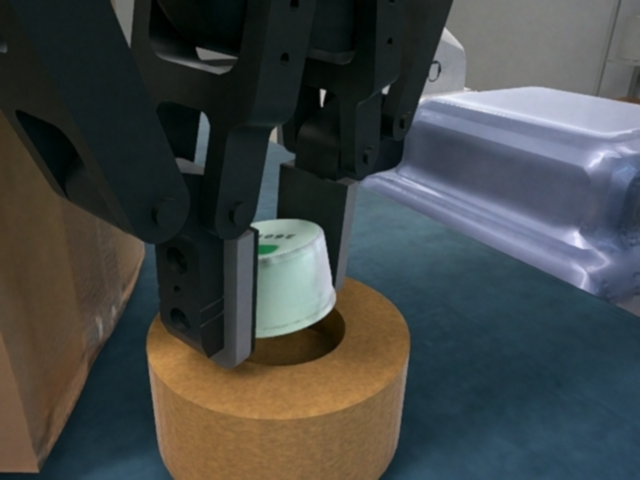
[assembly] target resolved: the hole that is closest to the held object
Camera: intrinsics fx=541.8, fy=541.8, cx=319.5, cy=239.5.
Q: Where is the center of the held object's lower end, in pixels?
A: (275, 306)
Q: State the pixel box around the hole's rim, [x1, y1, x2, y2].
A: [214, 292, 345, 365]
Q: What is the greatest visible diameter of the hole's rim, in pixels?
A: 131 px
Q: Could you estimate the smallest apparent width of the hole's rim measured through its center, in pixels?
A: 74 px
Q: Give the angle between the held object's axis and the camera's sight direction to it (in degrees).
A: 64°
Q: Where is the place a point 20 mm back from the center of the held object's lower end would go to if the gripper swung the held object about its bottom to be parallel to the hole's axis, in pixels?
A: (274, 240)
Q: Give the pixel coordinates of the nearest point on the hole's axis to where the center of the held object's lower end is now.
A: (280, 303)
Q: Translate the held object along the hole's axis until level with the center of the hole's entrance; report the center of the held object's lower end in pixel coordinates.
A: (275, 328)
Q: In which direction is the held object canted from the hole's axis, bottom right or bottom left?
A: Right
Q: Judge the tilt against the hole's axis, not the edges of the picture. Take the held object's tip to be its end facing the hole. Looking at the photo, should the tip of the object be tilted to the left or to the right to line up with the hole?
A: To the left.
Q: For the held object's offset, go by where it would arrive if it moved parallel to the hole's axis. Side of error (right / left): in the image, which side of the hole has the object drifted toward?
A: Left
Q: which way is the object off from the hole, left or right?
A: left
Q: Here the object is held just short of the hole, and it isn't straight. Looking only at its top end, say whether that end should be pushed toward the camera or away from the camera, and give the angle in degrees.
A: Toward the camera, 6°
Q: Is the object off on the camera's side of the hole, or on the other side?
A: the camera's side
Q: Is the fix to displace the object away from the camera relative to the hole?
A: Yes
